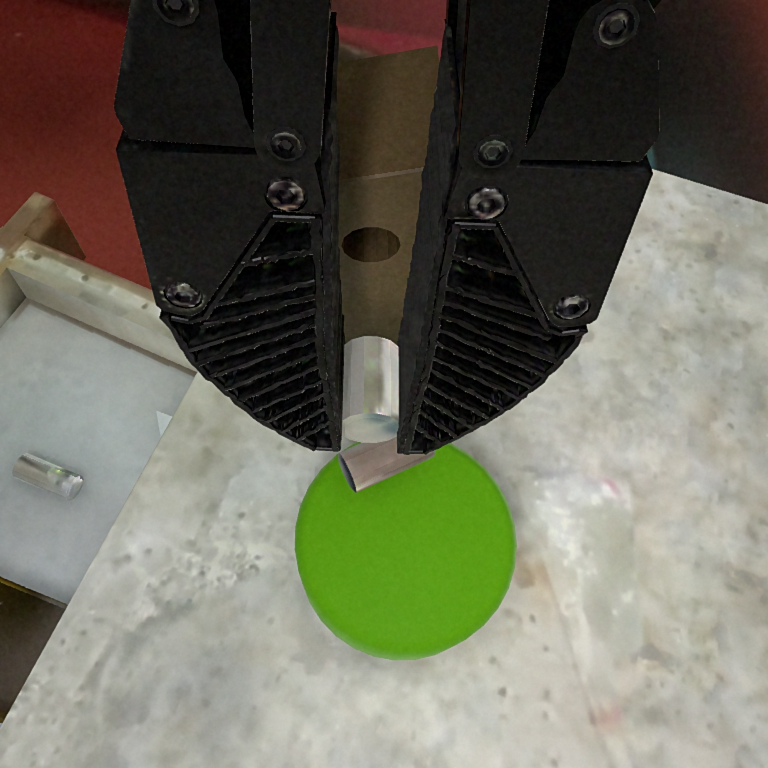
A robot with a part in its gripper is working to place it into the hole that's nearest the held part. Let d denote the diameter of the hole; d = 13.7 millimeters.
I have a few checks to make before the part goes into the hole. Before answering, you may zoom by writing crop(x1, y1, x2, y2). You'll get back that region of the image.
crop(160, 140, 540, 520)
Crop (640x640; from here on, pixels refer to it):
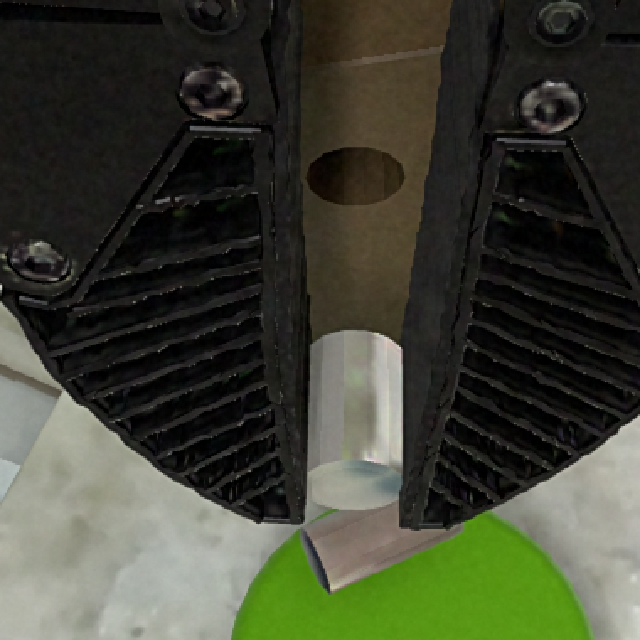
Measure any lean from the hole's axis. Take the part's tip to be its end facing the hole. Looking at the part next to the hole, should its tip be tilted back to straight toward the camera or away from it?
Its tip should be tilted back toward the camera.
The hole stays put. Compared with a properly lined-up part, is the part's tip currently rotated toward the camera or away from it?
The tip is rotated 7° away from the camera.
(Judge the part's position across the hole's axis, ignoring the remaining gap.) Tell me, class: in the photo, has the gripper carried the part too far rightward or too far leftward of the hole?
It has carried it too far leftward.
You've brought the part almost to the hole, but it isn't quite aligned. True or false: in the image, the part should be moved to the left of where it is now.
False
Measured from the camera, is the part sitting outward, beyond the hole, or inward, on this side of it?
Outward
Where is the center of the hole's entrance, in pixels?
[355, 177]
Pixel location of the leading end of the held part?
[354, 356]
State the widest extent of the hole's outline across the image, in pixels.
99 px
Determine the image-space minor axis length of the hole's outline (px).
59 px
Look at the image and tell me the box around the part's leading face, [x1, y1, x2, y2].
[304, 328, 404, 383]
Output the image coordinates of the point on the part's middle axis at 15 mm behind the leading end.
[353, 458]
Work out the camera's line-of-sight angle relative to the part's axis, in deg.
56°
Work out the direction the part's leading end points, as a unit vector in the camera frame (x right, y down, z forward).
[0.00, -0.85, 0.53]
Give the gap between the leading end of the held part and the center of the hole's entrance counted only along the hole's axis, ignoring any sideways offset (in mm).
26.4 mm
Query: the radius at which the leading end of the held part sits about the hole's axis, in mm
2.6 mm
